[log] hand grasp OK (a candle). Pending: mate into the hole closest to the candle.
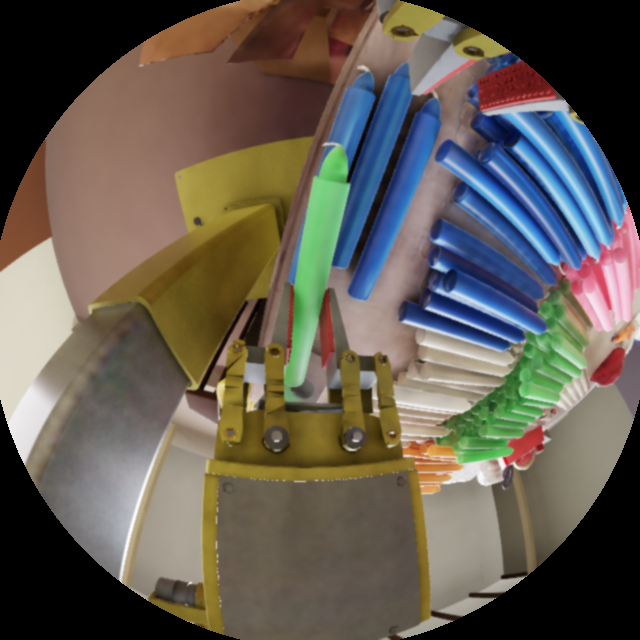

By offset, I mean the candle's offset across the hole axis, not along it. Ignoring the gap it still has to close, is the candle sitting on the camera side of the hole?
Yes

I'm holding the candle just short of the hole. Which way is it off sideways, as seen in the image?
Left.

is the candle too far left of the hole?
yes

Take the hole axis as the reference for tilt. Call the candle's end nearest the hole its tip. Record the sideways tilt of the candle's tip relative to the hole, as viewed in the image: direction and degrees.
Right, 6°
